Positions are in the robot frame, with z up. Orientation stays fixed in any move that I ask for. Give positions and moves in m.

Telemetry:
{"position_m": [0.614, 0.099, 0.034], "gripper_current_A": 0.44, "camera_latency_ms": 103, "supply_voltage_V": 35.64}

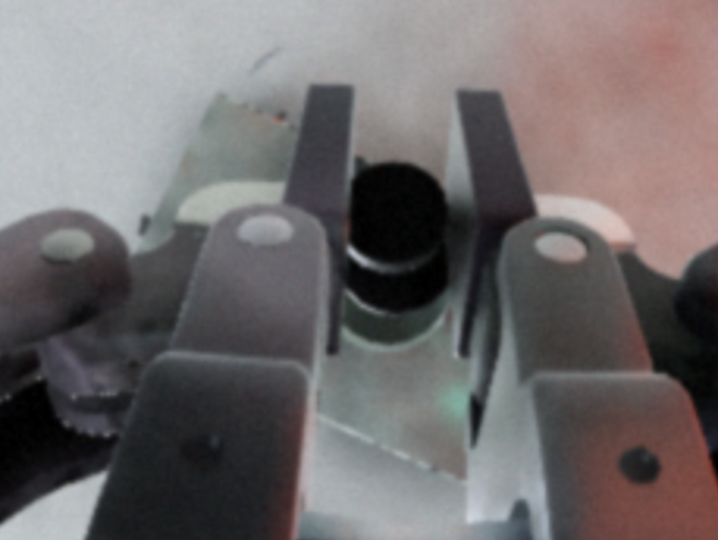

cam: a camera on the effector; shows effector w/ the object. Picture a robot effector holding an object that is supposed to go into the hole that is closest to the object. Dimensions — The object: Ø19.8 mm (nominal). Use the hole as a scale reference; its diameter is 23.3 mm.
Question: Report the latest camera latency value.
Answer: 103 ms
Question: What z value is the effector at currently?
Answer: 0.034
